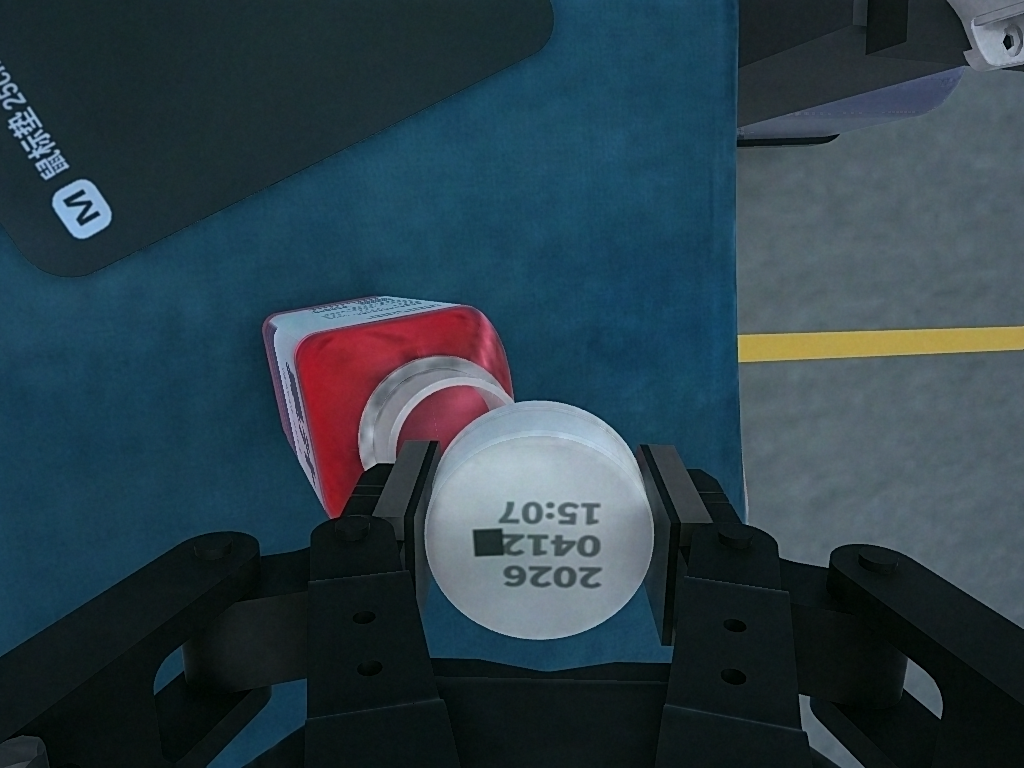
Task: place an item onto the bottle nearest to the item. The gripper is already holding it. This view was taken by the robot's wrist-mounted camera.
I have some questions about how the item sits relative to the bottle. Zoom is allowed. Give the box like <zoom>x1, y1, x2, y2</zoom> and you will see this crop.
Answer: <zoom>310, 270, 700, 660</zoom>
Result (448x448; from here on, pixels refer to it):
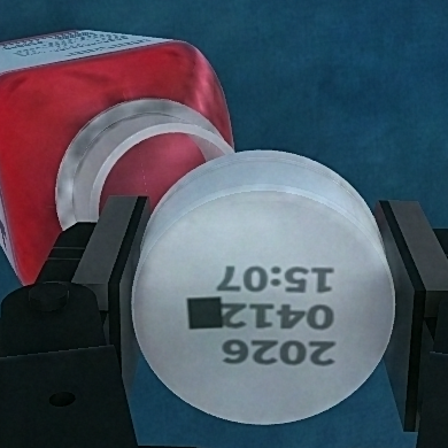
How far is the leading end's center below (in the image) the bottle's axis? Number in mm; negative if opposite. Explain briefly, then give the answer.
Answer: Leading end at [261, 265], bottle at [172, 206]
Gap along the axis ≈ 35.5 mm
Pushed straight on, it lands at [192, 218]
Its miss has a component of 13.9 px down in the image
Scale that way ≈ 4.89 px/mm
Offset = 13.9 / 4.89 = 2.8 mm
So: +2.8
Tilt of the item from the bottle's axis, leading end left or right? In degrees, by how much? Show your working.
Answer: Leading end at [261, 265]
10 mm back along its center line: [262, 292]
If it were straight, that would be at [286, 281]
The difference has a component of 22.2 px left
At about 5.94 px/mm, that's 22.2 / 5.94 = 3.7 mm
Its rear end leans asin(3.7 / 10) = 22° that way, so its leading end points right
So: 22° right
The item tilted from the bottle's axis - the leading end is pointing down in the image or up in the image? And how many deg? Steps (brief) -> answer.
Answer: Leading end at [261, 265]
10 mm back along its center line: [262, 292]
If it were straight, that would be at [286, 281]
The difference has a component of 9.6 px down in the image
At about 6.24 px/mm, that's 9.6 / 6.24 = 1.5 mm
Its rear end leans asin(1.5 / 10) = 9° that way, so its leading end points up in the image
So: 9° up
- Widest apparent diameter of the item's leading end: 243 px
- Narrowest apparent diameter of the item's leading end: 222 px
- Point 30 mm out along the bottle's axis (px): [225, 242]
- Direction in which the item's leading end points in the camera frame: [0.02, -0.28, 0.96]
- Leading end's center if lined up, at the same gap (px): [237, 250]
